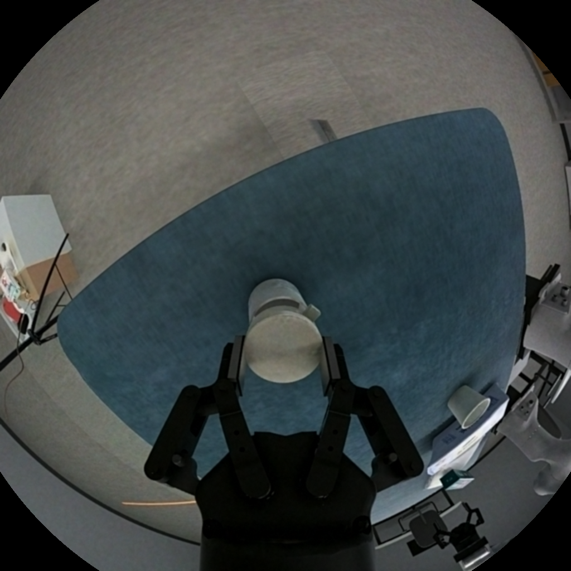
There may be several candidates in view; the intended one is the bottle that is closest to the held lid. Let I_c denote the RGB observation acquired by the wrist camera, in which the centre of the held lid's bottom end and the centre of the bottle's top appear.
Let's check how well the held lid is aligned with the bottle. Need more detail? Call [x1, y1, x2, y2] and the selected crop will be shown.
[220, 280, 340, 400]
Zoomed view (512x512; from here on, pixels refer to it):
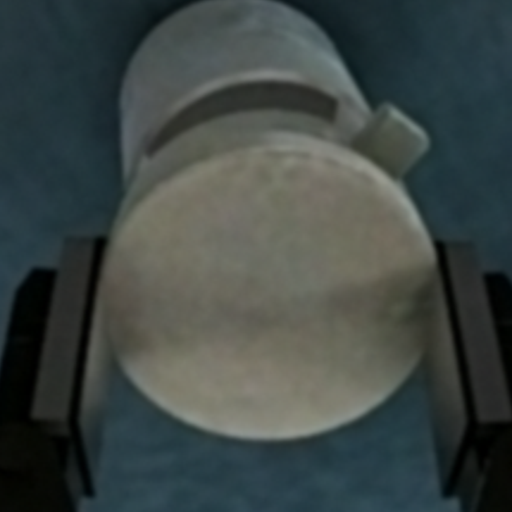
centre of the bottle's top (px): (262, 198)
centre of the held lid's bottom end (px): (267, 252)
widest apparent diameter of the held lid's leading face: 302 px
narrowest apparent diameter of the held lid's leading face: 266 px
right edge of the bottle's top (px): (394, 160)
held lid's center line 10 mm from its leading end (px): (268, 279)
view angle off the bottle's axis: 29°
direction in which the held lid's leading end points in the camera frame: [-0.03, -0.25, 0.97]
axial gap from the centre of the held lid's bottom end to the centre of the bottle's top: 6 mm
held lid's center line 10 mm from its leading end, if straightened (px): (275, 282)
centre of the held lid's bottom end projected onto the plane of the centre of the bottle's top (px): (262, 235)
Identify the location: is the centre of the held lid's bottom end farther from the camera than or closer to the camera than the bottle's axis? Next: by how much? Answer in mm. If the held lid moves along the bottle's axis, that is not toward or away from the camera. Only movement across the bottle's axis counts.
7 mm farther
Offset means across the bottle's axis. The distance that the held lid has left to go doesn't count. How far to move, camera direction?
7 mm toward the camera.
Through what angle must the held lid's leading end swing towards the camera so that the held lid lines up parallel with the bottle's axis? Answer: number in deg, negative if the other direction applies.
5
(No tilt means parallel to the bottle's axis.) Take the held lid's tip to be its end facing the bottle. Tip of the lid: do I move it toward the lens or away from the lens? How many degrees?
Toward the lens, 5°
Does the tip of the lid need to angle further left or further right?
Further left
